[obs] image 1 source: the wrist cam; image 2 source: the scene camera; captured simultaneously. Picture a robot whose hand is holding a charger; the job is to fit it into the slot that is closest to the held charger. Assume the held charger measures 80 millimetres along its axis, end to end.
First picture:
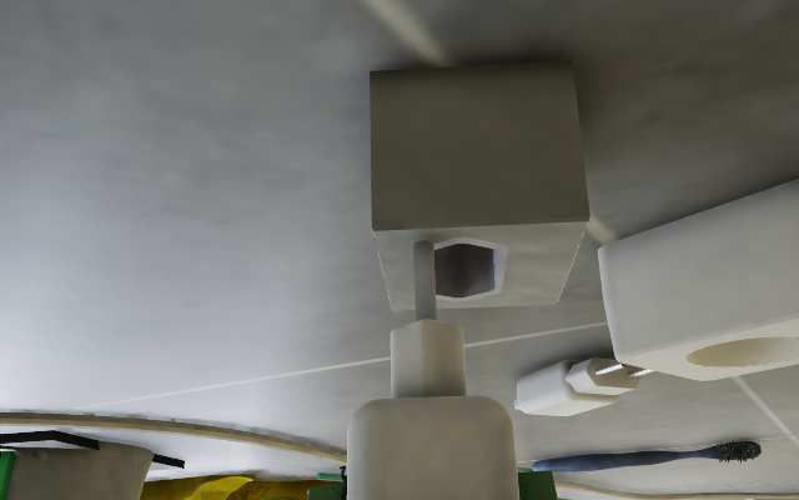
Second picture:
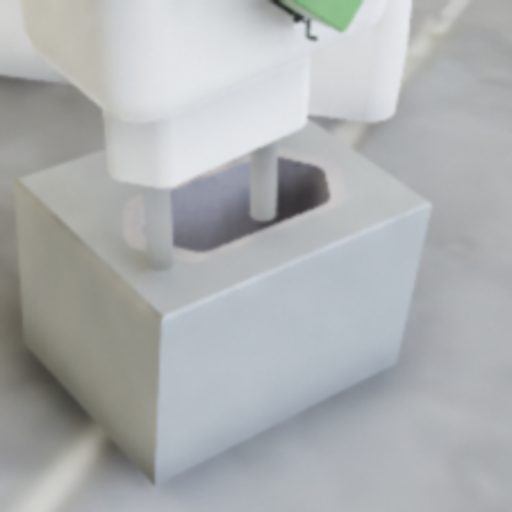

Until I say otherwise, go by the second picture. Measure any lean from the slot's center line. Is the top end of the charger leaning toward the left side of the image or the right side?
Left side
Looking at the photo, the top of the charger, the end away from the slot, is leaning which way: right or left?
left
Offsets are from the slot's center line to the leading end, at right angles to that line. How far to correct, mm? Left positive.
-3.2 mm
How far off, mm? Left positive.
3.2 mm
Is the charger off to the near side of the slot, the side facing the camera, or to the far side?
near
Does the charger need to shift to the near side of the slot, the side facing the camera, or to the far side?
far
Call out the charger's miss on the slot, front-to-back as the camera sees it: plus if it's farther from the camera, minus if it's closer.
-12.2 mm
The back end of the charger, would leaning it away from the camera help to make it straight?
Yes
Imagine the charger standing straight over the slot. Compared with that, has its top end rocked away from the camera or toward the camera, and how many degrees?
Toward the camera, 3 degrees.
